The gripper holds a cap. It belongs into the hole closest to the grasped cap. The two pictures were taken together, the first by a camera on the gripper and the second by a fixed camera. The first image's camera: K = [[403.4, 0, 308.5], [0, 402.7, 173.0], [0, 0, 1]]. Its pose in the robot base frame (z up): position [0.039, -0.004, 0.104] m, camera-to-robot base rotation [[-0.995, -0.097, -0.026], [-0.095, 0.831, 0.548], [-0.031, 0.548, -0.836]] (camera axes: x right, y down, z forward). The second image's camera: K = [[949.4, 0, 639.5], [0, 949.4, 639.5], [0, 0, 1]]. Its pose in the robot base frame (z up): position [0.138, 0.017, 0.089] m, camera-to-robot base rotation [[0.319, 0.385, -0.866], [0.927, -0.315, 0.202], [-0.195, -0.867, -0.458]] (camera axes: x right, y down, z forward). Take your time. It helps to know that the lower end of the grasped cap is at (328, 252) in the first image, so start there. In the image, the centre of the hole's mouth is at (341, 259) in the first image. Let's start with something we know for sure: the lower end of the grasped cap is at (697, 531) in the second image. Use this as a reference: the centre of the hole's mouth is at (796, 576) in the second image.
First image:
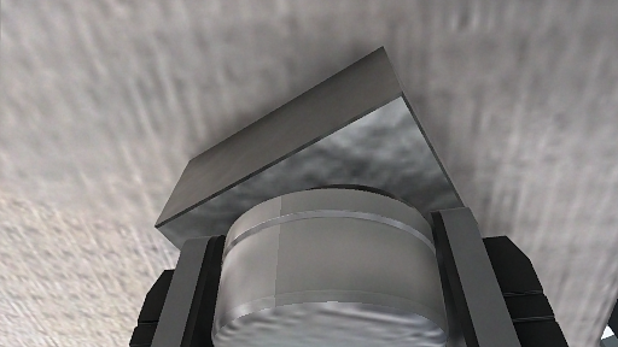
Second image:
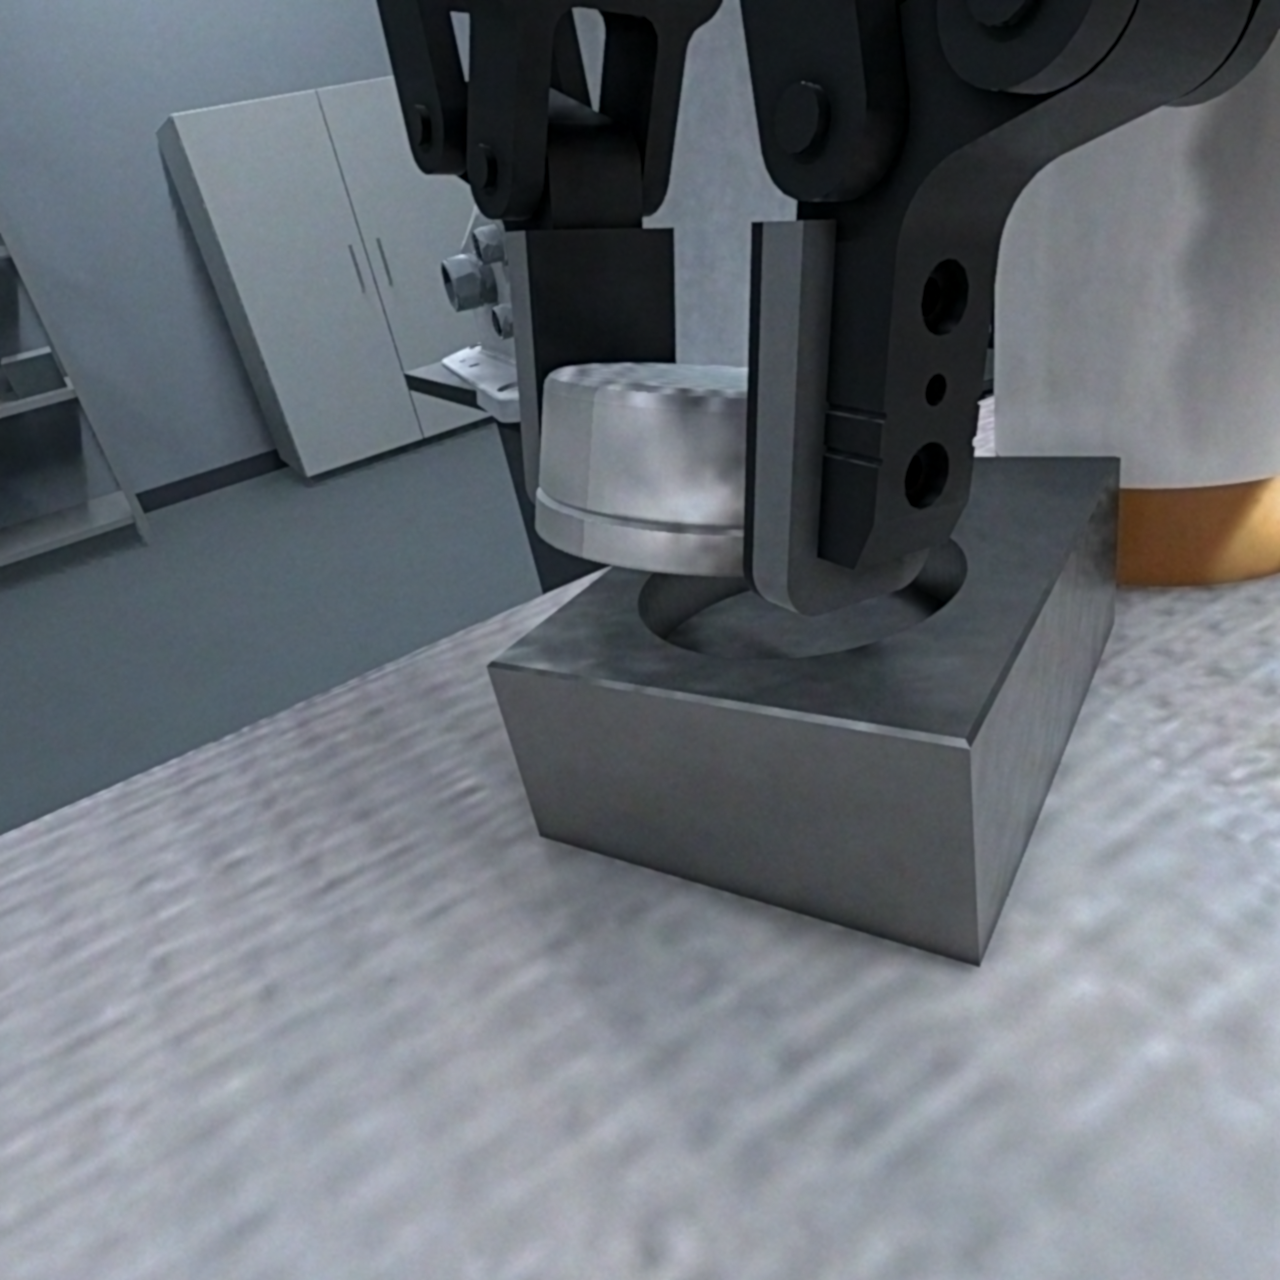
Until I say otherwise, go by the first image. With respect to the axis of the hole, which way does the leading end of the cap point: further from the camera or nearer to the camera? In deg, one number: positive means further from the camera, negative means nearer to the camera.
-16
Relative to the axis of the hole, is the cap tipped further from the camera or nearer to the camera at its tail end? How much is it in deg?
16° further
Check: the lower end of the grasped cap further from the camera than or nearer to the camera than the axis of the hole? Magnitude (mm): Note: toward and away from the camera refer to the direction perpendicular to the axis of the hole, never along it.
15.5 mm nearer
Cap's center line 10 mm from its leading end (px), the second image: (702, 451)
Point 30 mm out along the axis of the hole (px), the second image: (767, 362)
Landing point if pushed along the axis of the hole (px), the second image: (714, 622)
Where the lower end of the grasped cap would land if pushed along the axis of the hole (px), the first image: (328, 210)
